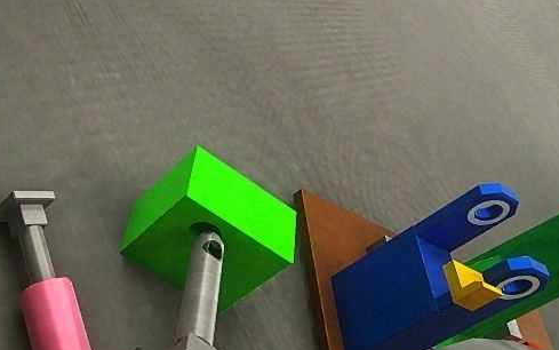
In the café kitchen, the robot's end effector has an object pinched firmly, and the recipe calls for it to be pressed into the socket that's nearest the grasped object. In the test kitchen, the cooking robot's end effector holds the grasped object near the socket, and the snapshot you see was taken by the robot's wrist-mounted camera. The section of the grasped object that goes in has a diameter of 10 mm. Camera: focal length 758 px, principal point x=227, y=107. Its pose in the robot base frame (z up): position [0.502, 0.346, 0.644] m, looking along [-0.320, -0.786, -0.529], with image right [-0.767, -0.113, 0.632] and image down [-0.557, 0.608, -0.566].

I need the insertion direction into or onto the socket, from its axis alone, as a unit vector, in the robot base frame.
[0.00, -1.00, 0.00]
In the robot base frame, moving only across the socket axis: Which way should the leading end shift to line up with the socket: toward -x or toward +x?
+x
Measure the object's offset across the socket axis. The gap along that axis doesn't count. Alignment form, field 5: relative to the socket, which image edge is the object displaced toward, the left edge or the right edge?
Right edge
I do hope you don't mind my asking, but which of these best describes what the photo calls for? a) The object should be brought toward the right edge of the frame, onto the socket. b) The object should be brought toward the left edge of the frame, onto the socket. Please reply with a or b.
b
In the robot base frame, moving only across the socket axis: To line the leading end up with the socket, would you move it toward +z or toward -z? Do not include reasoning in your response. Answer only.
-z
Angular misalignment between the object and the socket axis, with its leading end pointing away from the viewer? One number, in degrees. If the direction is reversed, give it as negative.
9
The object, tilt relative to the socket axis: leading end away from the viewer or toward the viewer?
Away
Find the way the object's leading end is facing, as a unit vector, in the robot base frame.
[-0.07, -0.99, -0.15]
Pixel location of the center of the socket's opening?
x=204, y=234
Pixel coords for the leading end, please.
x=209, y=239
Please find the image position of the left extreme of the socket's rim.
x=187, y=231
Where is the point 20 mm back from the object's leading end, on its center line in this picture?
x=202, y=282
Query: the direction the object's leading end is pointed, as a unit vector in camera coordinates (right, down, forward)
[0.07, -0.48, 0.88]
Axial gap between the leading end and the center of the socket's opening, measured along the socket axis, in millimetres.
1.8 mm
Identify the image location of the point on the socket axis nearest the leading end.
x=203, y=238
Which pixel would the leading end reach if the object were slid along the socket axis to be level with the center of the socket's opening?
x=209, y=235
